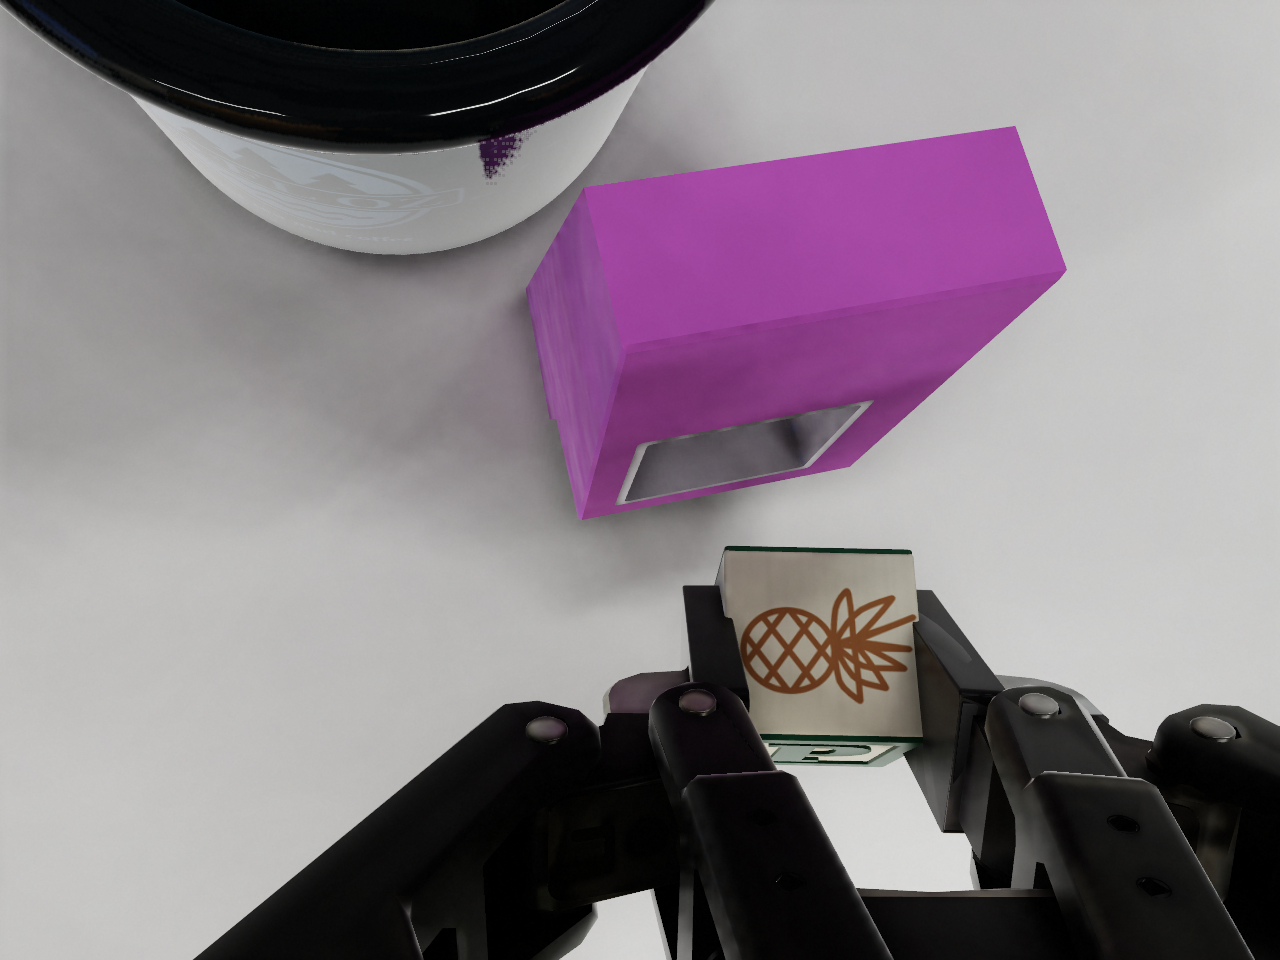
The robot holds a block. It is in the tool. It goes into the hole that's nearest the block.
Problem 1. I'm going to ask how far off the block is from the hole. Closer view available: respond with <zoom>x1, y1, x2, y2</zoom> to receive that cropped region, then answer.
<zoom>620, 320, 1120, 820</zoom>
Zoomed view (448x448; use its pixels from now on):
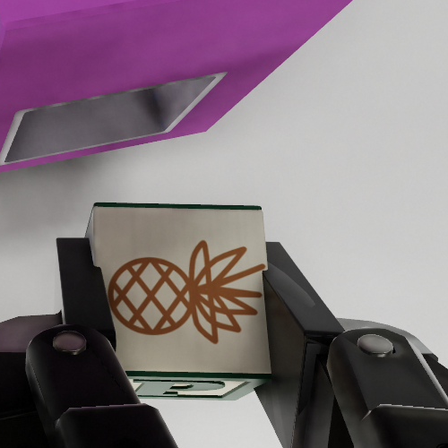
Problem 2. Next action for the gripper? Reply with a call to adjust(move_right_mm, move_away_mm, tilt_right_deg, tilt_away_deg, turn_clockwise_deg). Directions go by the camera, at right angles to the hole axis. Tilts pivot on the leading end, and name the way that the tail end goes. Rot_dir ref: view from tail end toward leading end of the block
adjust(-6.2, -10.3, 12, 11, 5)
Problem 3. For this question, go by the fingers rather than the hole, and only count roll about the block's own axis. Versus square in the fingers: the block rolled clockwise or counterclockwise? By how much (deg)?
0°
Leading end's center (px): (164, 228)
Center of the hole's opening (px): (102, 122)
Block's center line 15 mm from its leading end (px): (168, 307)
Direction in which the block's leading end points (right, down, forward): [0.02, -0.93, 0.38]
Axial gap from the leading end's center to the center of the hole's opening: 20.3 mm
